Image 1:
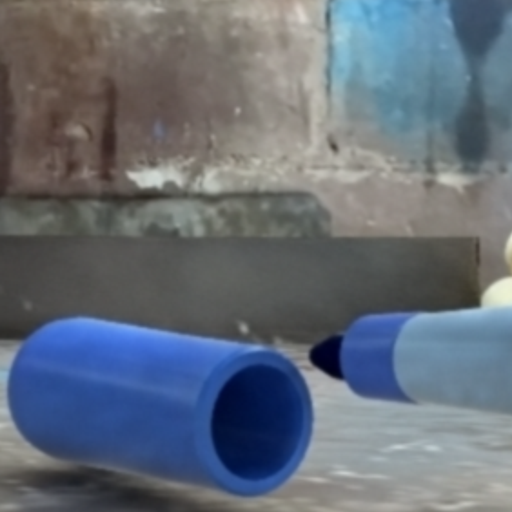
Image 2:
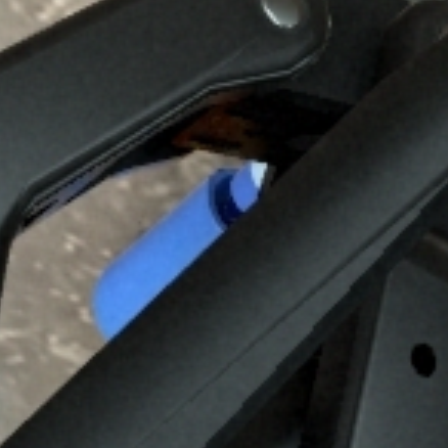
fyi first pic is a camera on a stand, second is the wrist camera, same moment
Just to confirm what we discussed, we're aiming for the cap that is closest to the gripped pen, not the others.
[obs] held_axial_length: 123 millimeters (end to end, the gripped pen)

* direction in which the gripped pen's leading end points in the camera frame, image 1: [-0.47, 0.01, 0.88]
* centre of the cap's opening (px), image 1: [258, 422]
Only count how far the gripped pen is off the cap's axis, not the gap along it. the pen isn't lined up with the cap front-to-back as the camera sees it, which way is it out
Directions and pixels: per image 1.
back, away from the camera
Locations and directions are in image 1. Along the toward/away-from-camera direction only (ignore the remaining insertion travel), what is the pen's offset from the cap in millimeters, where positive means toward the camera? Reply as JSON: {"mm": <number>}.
{"mm": -2.7}
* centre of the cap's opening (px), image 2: [242, 206]
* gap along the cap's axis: 3.5 mm
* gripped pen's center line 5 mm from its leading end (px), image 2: [244, 200]
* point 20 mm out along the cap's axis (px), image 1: [420, 451]
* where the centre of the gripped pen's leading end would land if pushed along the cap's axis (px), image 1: [288, 353]
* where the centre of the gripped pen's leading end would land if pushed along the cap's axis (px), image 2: [216, 227]
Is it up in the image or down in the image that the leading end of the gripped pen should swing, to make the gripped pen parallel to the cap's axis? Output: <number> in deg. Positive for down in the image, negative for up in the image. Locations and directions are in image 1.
-3
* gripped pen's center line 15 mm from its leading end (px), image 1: [443, 359]
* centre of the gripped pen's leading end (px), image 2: [228, 216]
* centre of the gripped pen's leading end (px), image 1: [314, 356]
